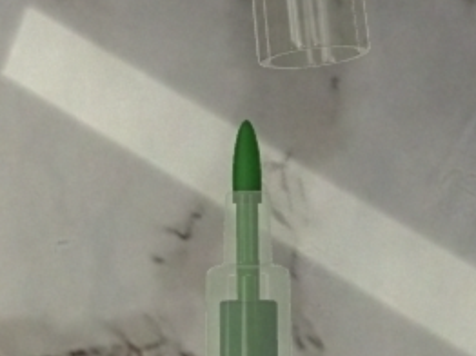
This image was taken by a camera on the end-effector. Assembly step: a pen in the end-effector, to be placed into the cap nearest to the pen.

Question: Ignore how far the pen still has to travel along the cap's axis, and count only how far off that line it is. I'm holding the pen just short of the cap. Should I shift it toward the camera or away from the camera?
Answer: I should shift it away from the camera.
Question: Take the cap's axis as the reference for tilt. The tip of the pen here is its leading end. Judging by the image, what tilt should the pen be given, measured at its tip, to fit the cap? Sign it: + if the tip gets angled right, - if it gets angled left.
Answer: -6°
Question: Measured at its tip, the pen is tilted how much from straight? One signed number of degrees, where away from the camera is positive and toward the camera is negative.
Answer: -4°
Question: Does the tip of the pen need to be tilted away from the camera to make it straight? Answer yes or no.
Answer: yes
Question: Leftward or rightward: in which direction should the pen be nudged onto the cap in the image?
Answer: Rightward
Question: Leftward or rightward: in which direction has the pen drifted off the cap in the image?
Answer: Leftward
